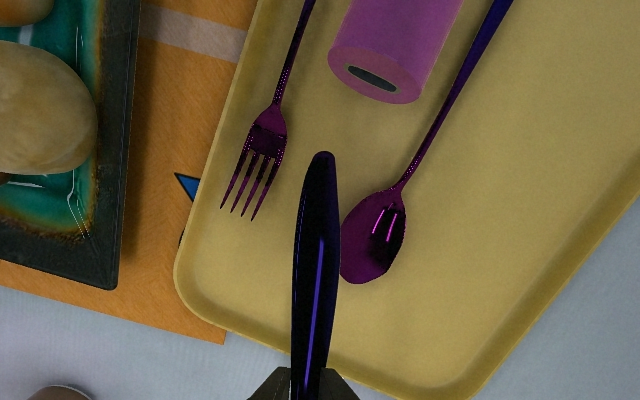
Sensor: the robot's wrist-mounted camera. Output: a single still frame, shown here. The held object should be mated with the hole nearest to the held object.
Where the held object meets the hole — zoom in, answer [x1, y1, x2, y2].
[80, 0, 470, 390]
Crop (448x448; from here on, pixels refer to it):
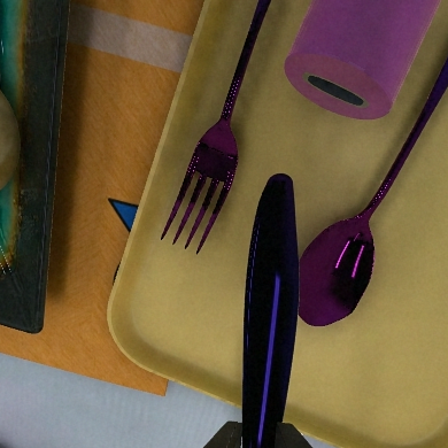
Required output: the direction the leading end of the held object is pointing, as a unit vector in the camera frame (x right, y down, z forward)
[0.08, -1.00, -0.06]
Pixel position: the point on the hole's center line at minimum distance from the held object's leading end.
[295, 180]
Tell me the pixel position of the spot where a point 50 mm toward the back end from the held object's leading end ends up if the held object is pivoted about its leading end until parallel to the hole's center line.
[219, 312]
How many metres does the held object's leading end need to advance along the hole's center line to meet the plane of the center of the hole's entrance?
0.031 m
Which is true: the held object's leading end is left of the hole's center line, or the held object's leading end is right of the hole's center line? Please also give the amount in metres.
left, 0.005 m
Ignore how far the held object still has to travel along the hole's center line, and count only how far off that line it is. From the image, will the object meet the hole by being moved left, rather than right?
No
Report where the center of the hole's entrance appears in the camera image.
[335, 91]
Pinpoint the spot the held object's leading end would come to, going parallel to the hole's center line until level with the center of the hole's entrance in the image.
[321, 82]
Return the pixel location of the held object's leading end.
[281, 173]
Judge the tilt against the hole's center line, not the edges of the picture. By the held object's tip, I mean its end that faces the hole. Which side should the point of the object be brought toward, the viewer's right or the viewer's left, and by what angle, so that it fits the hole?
The viewer's right, 20°
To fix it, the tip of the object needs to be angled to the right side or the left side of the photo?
It needs to be angled to the right side.
